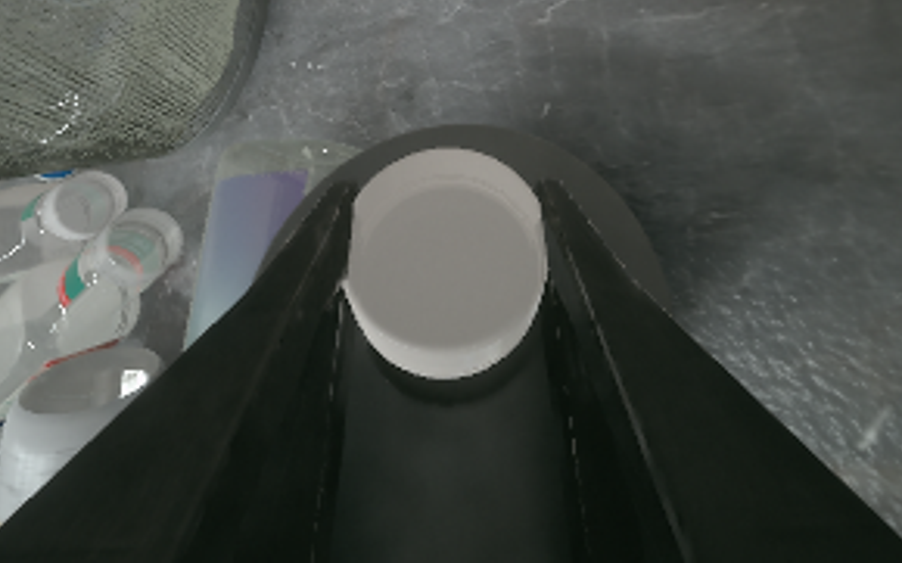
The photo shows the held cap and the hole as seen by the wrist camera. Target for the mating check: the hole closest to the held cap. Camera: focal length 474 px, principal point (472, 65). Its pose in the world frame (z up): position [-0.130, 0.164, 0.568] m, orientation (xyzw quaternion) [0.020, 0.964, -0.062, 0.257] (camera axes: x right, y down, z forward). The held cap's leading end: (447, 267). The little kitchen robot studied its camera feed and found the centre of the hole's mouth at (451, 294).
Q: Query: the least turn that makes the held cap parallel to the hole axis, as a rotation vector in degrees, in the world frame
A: [-1, 4, 3]
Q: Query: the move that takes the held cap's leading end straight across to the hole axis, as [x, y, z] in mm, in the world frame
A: [0.8, -0.2, 0.2]
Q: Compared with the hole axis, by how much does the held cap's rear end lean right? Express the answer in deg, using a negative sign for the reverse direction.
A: +4.5
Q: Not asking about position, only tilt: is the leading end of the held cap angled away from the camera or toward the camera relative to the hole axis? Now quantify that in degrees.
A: 1.8° away
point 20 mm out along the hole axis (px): (442, 261)
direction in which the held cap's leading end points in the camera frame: [-0.01, 0.69, 0.73]
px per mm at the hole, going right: 4.3
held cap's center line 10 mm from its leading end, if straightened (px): (441, 247)
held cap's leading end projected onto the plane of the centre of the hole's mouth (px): (455, 295)
